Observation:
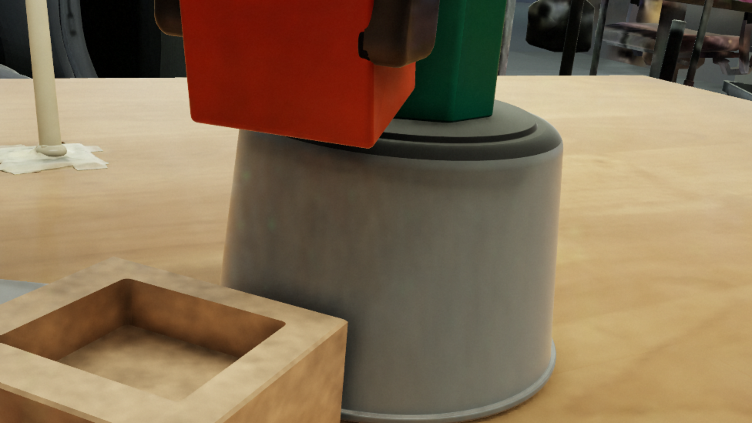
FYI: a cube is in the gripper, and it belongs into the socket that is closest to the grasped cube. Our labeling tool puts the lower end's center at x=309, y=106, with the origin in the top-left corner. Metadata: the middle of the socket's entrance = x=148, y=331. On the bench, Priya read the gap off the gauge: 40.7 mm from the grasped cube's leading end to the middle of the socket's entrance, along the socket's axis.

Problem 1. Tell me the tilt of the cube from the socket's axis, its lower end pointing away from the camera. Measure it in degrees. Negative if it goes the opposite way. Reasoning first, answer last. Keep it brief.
If it were straight, the cube would be seen about 79° from end-on
It's seen about 67° from end-on
Its rear end leans 79 - 67 = 12° closer to the camera, so its lower end points farther from the camera
Answer: 12
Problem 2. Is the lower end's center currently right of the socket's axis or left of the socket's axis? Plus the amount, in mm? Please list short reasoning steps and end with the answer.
Lower end at x=309, y=106, socket at x=148, y=331
Gap along the axis ≈ 40.7 mm
Pushed straight in, it lands at x=297, y=310
Its miss has a component of 147.7 px right
Scale that way ≈ 5.38 px/mm
Offset = 147.7 / 5.38 = 27.5 mm
Answer: Right, 27.5 mm
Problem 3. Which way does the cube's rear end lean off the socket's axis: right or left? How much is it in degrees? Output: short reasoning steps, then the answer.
Lower end at x=309, y=106
10 mm back along its center line: x=307, y=54
If it were straight, that would be at x=312, y=51
The difference has a component of 5.5 px left
At about 5.64 px/mm, that's 5.5 / 5.64 = 1.0 mm
Its rear end leans asin(1.0 / 10) = 6° that way, so its lower end points right
Answer: Left, 6°
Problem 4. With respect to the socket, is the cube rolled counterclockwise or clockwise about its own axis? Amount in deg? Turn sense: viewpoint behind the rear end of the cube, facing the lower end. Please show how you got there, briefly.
Across its lower end, its midline runs from x=225, y=94 to x=396, y=119
Matched to the socket, that would run from x=231, y=90 to x=391, y=124
So it's rolled about 8° counterclockwise
Answer: Counterclockwise, 8°
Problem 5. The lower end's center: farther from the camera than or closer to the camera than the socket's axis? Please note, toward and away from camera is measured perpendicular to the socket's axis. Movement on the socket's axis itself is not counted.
Farther
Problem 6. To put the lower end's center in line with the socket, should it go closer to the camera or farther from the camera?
Closer
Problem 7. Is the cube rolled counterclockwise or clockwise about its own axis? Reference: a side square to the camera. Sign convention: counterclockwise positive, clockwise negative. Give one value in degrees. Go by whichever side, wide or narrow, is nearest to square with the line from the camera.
-22
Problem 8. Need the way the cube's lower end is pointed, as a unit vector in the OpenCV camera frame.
[-0.02, 0.86, 0.51]
